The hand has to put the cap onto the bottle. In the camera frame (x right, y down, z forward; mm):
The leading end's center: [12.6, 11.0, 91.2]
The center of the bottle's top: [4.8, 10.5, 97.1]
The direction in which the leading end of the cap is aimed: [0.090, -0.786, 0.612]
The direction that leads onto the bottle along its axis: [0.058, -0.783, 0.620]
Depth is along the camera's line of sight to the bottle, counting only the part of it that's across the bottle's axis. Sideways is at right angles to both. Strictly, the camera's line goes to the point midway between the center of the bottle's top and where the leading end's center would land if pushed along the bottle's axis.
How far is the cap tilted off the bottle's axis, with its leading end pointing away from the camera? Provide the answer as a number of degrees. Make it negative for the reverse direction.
0

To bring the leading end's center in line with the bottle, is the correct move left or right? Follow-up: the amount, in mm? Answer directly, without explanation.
8.3 mm left

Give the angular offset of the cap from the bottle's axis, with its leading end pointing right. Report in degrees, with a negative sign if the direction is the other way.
2

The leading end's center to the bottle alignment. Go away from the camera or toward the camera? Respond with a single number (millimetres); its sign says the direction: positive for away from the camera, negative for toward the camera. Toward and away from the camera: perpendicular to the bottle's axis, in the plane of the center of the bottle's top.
3.7
